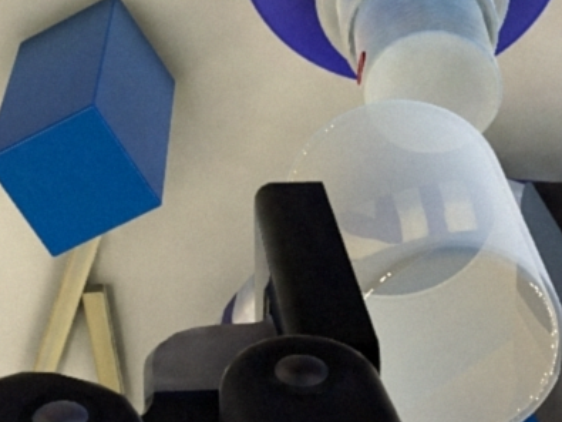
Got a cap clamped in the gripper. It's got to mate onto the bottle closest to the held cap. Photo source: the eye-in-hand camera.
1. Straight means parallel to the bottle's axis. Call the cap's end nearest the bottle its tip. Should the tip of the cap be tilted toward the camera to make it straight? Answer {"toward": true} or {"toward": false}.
{"toward": true}
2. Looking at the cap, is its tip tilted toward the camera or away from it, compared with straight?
away
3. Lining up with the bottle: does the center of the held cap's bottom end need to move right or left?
Right
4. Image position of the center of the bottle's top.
(432, 94)
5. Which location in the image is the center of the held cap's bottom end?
(393, 202)
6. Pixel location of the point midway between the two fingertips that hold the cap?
(416, 264)
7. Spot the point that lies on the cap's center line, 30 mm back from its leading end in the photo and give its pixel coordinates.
(449, 342)
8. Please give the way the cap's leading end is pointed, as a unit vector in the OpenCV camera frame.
[0.01, -0.29, 0.96]
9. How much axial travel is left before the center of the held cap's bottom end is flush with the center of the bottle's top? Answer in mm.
24.7 mm
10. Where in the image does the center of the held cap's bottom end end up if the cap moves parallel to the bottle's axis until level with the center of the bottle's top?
(381, 98)
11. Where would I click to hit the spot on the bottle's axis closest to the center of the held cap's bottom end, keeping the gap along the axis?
(451, 198)
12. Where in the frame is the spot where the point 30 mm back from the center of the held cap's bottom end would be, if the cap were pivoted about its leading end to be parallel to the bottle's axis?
(414, 369)
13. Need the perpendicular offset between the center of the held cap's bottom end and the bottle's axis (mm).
6.3 mm
